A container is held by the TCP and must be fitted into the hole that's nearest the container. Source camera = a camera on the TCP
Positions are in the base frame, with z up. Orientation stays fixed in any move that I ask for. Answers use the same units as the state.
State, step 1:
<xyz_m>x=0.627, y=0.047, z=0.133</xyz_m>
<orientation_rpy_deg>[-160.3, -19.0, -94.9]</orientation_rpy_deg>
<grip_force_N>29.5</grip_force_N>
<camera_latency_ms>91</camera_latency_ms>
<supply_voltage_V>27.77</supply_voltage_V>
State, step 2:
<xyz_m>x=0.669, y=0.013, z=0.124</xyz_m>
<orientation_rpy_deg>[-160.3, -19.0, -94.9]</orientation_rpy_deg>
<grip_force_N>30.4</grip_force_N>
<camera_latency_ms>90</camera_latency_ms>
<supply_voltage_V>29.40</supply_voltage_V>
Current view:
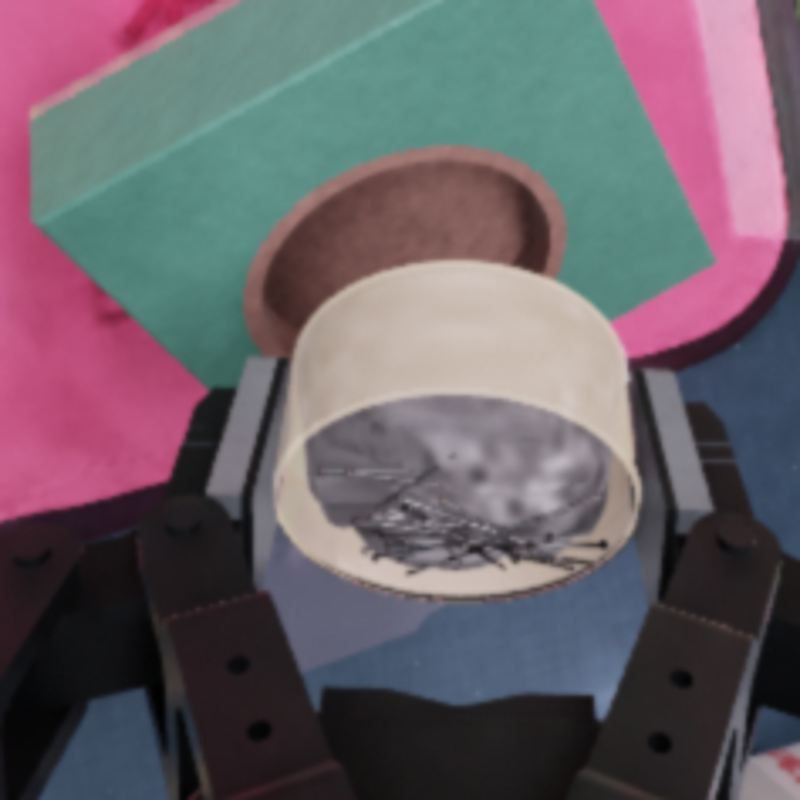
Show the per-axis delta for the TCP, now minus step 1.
x=0.042, y=-0.034, z=-0.009
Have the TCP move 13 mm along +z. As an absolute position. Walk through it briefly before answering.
Now at x=0.669, y=0.013, z=0.124
Move by x=0.000, y=0.000, z=0.013
x: 0.669 + 0.000 = 0.669
y: 0.013 + 0.000 = 0.013
z: 0.124 + 0.013 = 0.137
Answer: x=0.669, y=0.013, z=0.137
